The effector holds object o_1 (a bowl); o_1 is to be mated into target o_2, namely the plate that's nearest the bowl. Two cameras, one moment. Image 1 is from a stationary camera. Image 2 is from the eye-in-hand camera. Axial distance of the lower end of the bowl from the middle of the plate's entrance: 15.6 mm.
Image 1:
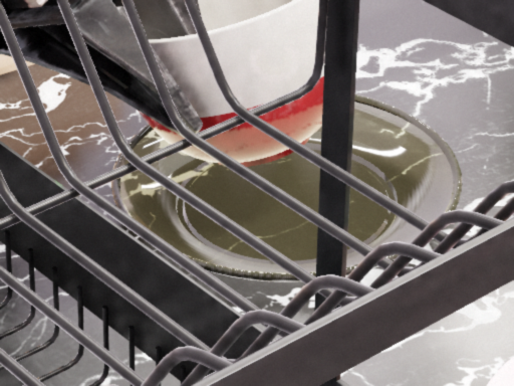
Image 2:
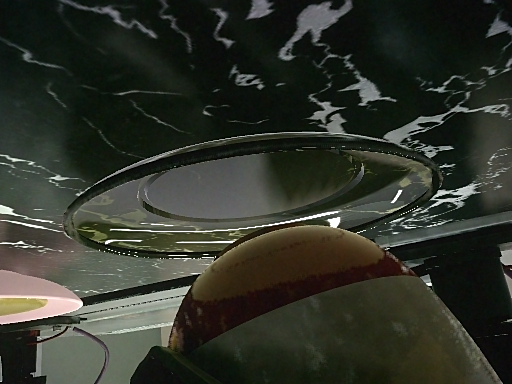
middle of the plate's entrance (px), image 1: [286, 173]
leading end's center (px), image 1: [263, 144]
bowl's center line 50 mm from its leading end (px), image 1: [233, 40]
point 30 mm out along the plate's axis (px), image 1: [286, 116]
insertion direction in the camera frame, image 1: [0.01, 0.84, 0.55]
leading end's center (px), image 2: [264, 252]
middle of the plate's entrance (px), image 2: [256, 222]
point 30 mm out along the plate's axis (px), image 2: [265, 291]
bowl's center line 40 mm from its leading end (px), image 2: [301, 349]
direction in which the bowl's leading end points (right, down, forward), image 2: [-0.32, -0.80, 0.50]
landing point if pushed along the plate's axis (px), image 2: [259, 215]
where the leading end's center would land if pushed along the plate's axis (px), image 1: [263, 174]
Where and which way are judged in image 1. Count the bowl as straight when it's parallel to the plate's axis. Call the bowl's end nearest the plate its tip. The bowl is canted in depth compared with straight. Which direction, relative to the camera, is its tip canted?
Toward the camera
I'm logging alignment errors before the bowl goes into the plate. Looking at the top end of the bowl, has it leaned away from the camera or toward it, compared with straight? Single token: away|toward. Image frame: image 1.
away
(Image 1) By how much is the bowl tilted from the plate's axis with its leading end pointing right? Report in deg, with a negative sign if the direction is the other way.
15
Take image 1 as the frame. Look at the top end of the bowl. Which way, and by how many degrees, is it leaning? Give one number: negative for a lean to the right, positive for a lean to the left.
+15°
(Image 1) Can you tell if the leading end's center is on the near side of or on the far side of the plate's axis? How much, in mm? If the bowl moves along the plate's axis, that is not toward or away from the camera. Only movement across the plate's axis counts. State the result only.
near side, 0.3 mm
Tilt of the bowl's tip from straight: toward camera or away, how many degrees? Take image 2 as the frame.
Away, 13°
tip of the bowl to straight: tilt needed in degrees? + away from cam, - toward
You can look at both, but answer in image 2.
-13°
